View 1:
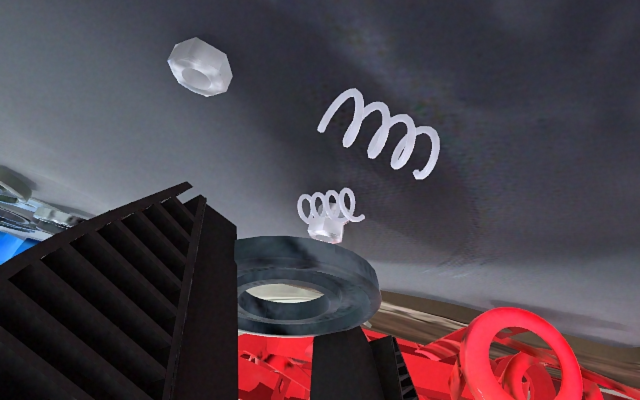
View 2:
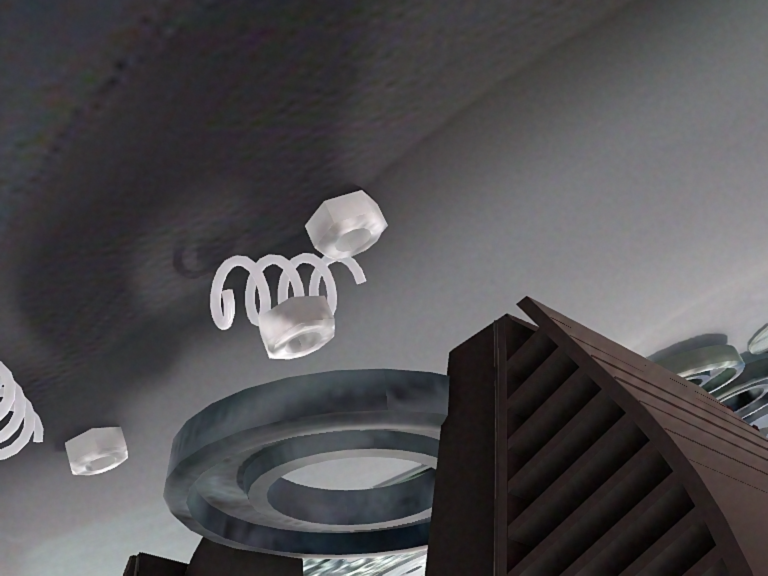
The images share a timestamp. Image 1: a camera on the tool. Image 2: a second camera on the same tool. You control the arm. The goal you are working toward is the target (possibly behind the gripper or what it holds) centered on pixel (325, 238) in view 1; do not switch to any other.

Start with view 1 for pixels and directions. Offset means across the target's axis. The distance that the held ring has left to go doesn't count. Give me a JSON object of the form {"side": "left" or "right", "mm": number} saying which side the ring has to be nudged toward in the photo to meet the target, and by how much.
{"side": "right", "mm": 7.2}

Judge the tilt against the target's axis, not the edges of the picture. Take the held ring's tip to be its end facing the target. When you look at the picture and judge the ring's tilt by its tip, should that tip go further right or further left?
The tip should go further right.

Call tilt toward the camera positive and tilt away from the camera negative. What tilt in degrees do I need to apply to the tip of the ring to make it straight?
+17.0°
